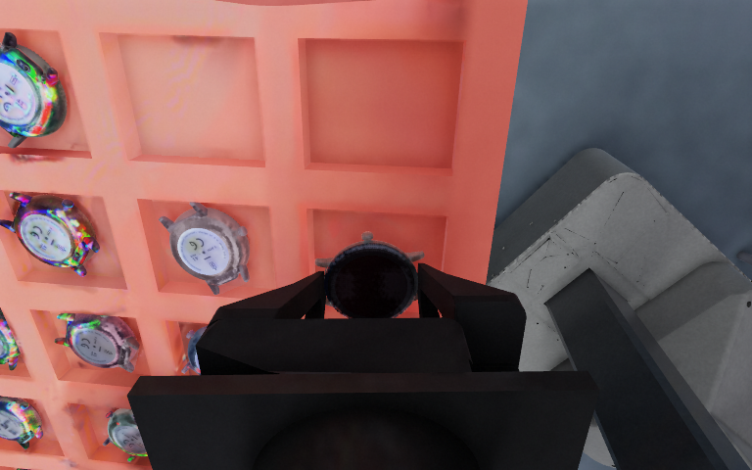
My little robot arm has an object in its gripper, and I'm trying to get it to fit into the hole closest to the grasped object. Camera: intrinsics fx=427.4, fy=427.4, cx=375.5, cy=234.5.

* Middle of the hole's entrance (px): (375, 262)
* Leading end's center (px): (371, 274)
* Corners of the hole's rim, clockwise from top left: (304, 207), (449, 215), (439, 314), (310, 304)
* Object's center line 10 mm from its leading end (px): (371, 286)
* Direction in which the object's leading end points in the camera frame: [-0.02, -0.43, 0.90]
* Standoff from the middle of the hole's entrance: 11.9 mm
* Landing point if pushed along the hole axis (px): (373, 262)

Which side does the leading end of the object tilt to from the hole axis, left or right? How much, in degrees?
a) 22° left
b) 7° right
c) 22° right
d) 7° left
d

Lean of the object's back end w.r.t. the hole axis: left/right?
Right

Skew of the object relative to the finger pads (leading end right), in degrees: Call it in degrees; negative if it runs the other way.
-1
